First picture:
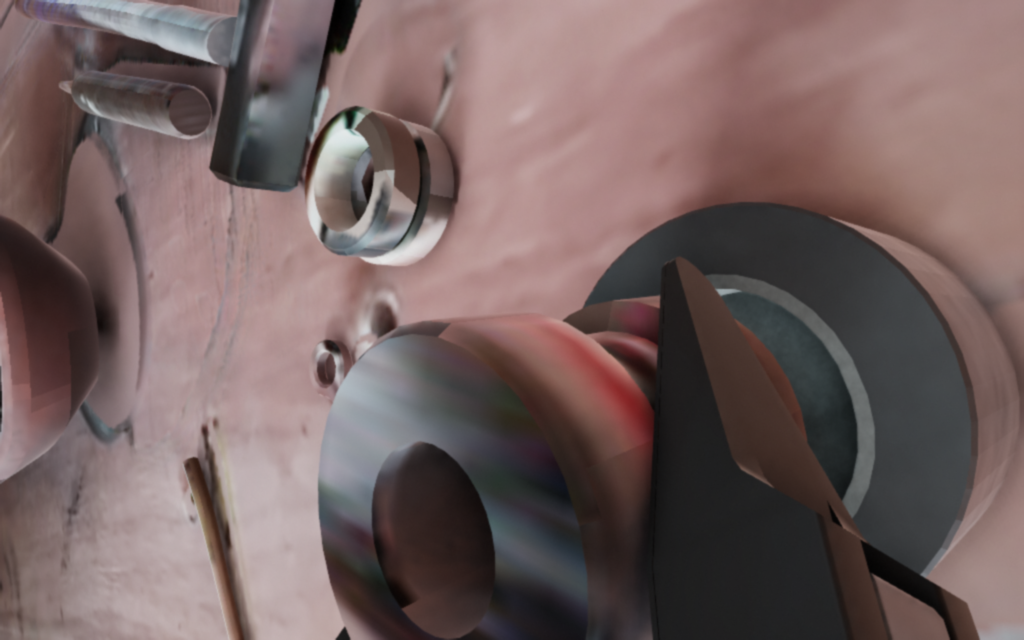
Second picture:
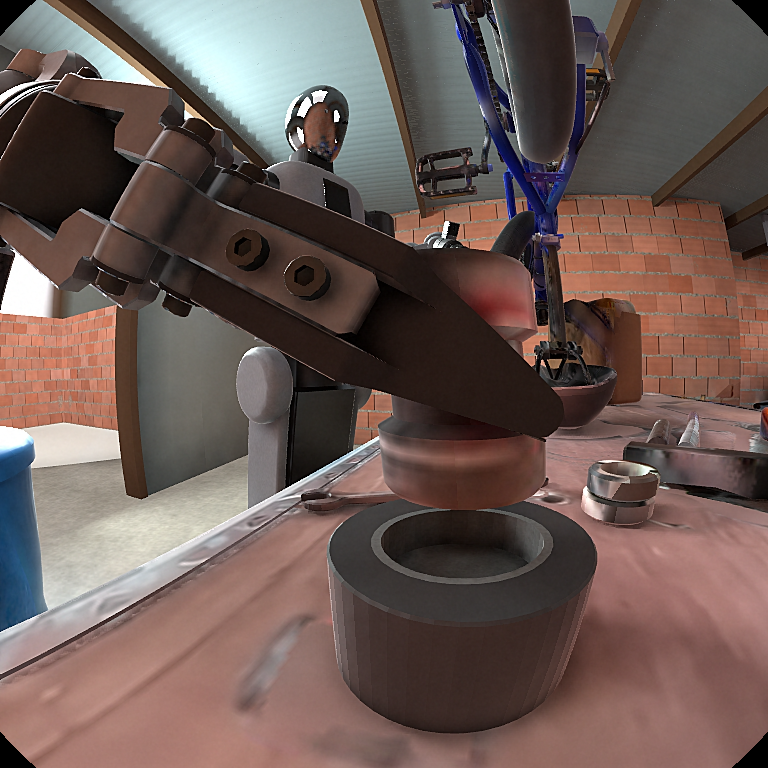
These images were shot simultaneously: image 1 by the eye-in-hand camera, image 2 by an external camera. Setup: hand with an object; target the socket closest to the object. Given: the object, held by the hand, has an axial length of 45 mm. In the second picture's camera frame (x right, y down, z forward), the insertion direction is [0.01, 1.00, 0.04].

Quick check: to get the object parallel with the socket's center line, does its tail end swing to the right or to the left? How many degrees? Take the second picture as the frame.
Right, 0.4°
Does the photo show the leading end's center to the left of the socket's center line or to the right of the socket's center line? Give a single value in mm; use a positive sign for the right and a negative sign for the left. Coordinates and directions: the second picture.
-0.3
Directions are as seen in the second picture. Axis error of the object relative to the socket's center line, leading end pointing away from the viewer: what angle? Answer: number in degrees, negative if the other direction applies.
1.3
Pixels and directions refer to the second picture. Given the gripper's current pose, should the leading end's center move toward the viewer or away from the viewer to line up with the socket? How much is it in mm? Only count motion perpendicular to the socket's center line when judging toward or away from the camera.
Toward, 0.3 mm
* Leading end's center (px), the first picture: [678, 428]
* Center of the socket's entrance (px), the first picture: [726, 415]
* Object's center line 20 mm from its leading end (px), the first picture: [589, 450]
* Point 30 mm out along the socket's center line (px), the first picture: [605, 442]
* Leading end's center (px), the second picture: [465, 481]
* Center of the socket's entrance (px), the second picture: [463, 538]
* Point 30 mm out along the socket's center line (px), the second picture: [468, 406]
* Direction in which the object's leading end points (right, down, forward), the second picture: [0.02, 1.00, 0.06]
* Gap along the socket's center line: 13.6 mm
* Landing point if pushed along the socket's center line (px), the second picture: [462, 537]
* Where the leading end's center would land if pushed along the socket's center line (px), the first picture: [725, 418]
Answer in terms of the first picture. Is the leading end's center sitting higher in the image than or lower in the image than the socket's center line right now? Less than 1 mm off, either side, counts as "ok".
ok
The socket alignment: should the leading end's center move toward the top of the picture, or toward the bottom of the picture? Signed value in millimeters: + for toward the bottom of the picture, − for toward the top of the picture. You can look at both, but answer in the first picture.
-0.3
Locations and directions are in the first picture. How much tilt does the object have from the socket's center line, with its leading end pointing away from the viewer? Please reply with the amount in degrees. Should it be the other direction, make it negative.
1.3
